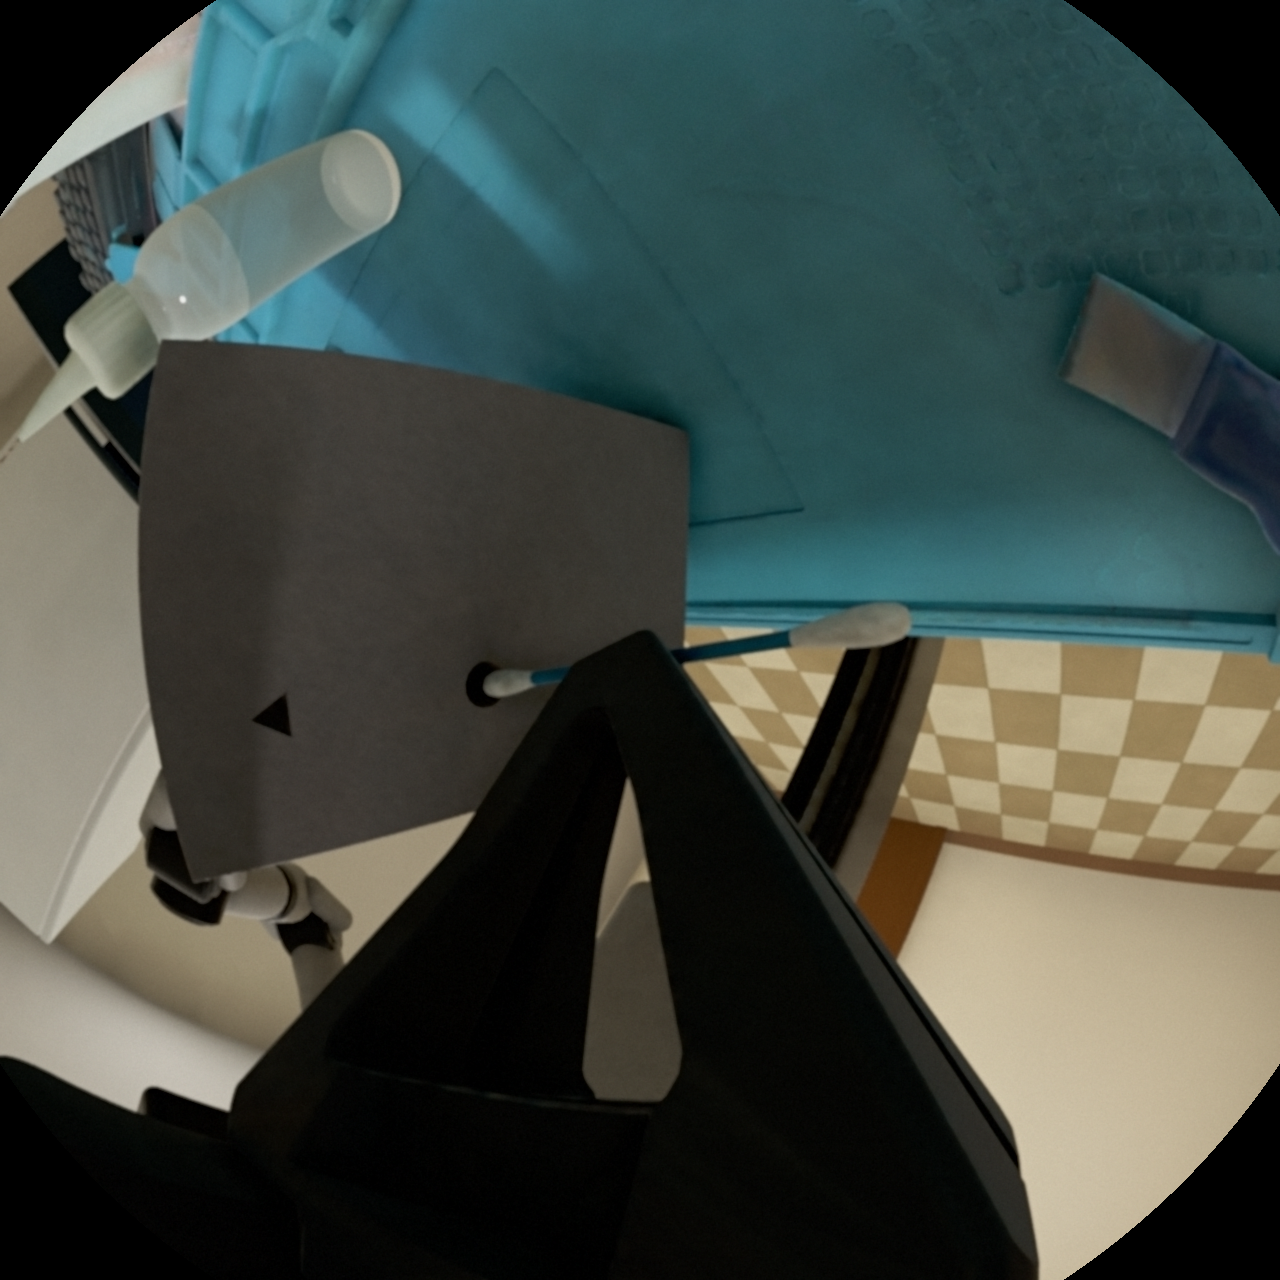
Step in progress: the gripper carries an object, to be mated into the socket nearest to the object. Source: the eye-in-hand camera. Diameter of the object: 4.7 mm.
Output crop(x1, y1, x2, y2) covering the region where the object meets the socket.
crop(440, 640, 600, 800)
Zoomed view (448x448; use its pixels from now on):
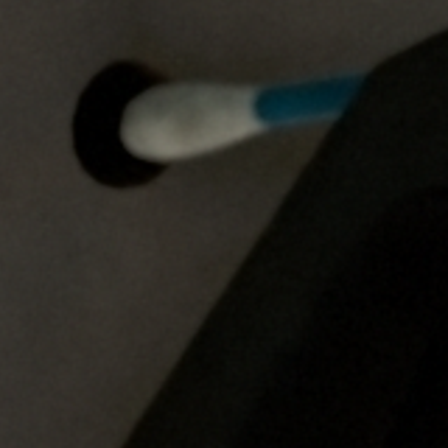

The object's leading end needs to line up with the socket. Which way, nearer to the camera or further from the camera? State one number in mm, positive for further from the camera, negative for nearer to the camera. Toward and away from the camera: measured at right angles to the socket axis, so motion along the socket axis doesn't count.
-0.2
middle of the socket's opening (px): (129, 126)
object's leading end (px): (133, 127)
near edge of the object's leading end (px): (110, 118)
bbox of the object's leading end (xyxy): [109, 98, 157, 156]
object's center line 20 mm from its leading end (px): (325, 98)
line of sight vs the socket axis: 32°
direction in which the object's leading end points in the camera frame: [-0.78, 0.15, 0.61]

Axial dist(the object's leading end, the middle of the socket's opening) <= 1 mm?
yes
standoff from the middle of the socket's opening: 0.3 mm
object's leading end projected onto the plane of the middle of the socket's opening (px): (131, 126)
